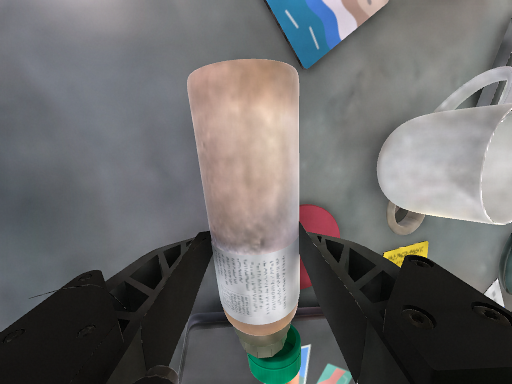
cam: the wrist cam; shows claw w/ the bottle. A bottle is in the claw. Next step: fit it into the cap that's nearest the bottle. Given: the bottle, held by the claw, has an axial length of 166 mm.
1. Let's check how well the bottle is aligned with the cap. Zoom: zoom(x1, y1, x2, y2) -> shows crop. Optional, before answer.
zoom(180, 94, 470, 384)
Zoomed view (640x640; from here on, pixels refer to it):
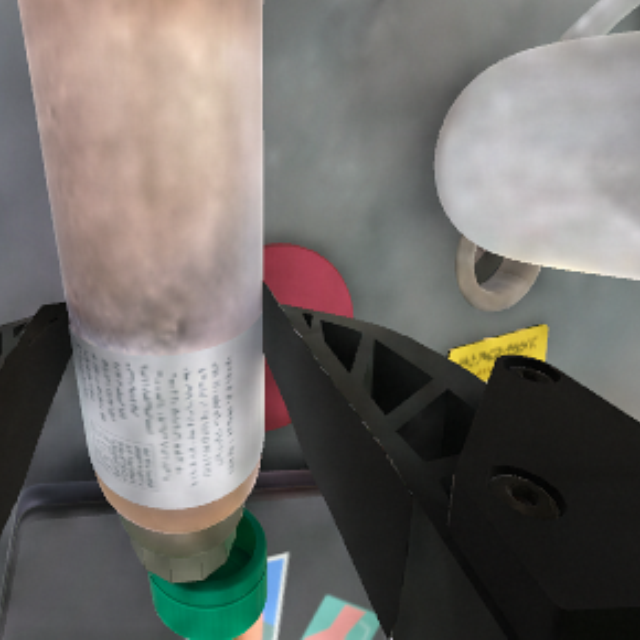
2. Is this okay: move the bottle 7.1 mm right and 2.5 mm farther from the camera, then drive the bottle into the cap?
Not yet. Tilt the bottle's rear end 14° farther from the camera, pivoting on its leading end. Then make that move, and slide it straight in.
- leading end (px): (182, 525)
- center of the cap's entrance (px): (205, 536)
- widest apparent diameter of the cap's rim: 101 px
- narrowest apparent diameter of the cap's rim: 80 px
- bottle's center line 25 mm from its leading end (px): (177, 466)
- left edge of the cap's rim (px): (154, 540)
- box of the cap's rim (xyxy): [155, 501, 256, 581]
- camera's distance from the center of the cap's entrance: 18.2 cm
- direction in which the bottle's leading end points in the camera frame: [0.07, 0.95, 0.29]
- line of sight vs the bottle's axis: 37°
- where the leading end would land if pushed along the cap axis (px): (184, 544)
